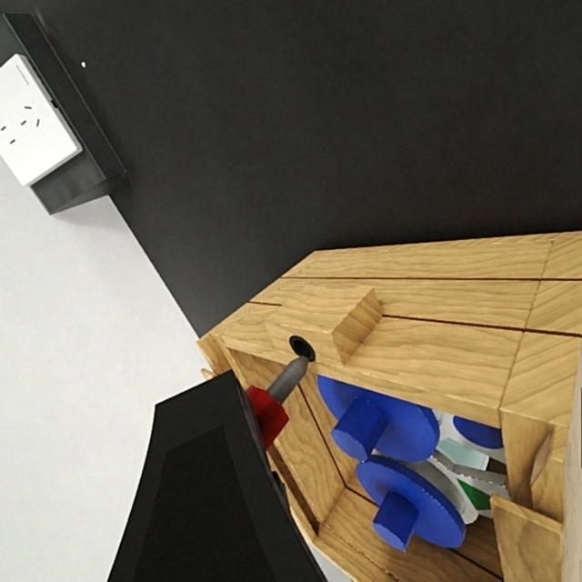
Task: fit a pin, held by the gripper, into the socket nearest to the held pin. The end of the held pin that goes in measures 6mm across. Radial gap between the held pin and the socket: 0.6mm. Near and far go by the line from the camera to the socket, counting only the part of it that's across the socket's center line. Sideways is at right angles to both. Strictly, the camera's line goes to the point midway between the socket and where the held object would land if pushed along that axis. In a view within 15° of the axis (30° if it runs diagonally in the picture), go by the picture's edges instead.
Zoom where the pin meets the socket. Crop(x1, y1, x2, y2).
crop(240, 320, 350, 430)
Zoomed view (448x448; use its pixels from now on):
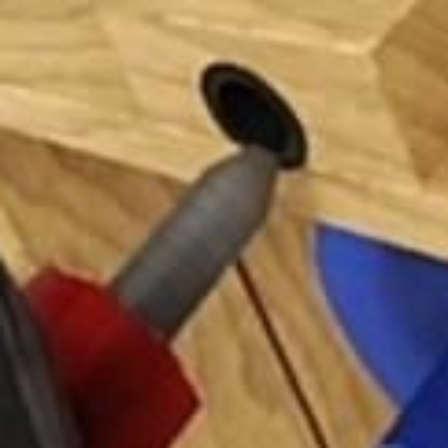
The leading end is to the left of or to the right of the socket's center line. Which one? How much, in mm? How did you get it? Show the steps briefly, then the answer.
Leading end at [265, 157], socket at [252, 117]
Gap along the axis ≈ 3.1 mm
Pushed straight in, it lands at [289, 131]
Its miss has a component of 36.4 px right
Scale that way ≈ 12.84 px/mm
Offset = 36.4 / 12.84 = 2.8 mm
Final answer: right, 2.8 mm
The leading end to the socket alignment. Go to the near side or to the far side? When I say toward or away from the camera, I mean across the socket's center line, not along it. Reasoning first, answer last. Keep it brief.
Leading end at [265, 157], socket at [252, 117]
Gap along the axis ≈ 3.1 mm
Pushed straight in, it lands at [289, 131]
Its miss has a component of 15.6 px to the near side
Scale that way ≈ 6.4 px/mm
Offset = 15.6 / 6.4 = 2.4 mm
Final answer: far side
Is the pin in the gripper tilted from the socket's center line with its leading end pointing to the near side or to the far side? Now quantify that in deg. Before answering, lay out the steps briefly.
If it were straight, the pin would be seen about 61° from end-on
It's seen about 63° from end-on
Its rear end leans 63 - 61 = 2° to the far side, so its leading end points to the near side
Final answer: near side, 2°
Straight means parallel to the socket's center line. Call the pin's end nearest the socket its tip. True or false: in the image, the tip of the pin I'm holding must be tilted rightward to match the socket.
True
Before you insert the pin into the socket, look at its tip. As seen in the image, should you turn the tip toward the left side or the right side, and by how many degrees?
The right side, 4 degrees
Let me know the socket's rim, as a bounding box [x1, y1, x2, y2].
[217, 80, 289, 153]
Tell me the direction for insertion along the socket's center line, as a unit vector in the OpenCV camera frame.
[0.63, -0.52, 0.58]
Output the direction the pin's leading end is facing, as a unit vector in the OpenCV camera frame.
[0.59, -0.58, 0.56]
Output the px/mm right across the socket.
12.7
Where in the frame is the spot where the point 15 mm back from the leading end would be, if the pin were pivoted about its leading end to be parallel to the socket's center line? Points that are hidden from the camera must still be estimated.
[136, 295]
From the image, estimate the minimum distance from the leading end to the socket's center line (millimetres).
3.7 mm
